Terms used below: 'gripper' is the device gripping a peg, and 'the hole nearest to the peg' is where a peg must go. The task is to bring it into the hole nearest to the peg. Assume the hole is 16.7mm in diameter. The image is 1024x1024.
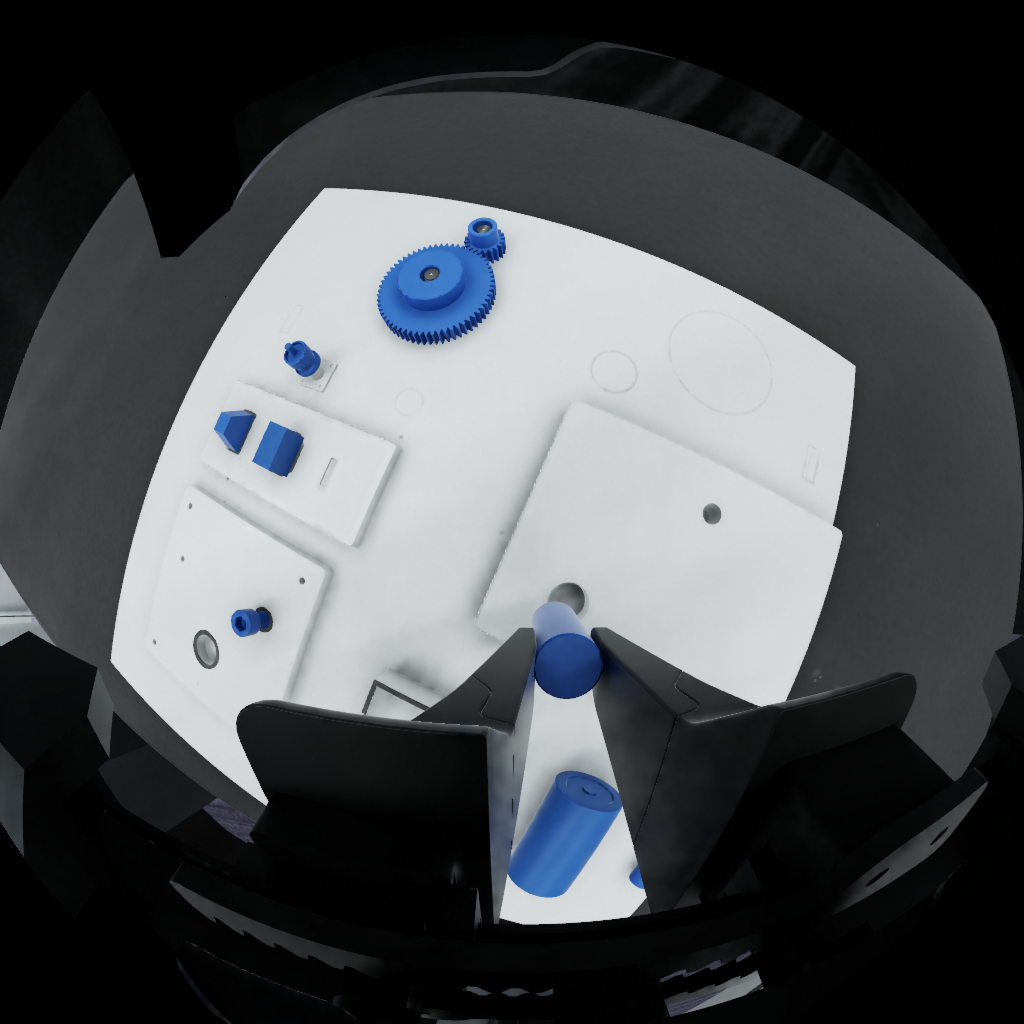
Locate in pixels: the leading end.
(554, 624)
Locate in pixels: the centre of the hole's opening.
(568, 603)
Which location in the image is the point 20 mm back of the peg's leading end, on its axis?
(559, 637)
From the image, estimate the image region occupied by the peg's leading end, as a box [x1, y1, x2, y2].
[531, 601, 577, 646]
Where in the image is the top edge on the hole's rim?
(568, 582)
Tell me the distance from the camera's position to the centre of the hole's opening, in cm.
16.8 cm
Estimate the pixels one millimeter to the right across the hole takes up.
2.5
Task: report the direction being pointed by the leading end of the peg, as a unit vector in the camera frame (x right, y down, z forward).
[0.03, 0.07, 1.00]
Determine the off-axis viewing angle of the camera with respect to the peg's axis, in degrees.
12
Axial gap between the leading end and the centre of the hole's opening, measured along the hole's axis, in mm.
Unclear when looking along the axis: probably 22 to 39 mm. A side view would help.
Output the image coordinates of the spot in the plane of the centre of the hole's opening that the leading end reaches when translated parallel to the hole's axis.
(551, 614)
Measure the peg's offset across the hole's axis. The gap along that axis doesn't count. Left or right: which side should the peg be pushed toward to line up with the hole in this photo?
right
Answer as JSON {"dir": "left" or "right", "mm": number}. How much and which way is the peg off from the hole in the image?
{"dir": "left", "mm": 6.8}
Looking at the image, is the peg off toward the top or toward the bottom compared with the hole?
It's off toward the bottom of the image.
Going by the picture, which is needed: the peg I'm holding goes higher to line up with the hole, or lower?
higher
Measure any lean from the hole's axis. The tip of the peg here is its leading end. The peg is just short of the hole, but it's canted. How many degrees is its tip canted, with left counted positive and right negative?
+2°
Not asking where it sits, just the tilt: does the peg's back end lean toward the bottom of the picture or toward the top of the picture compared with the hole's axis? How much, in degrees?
3° down
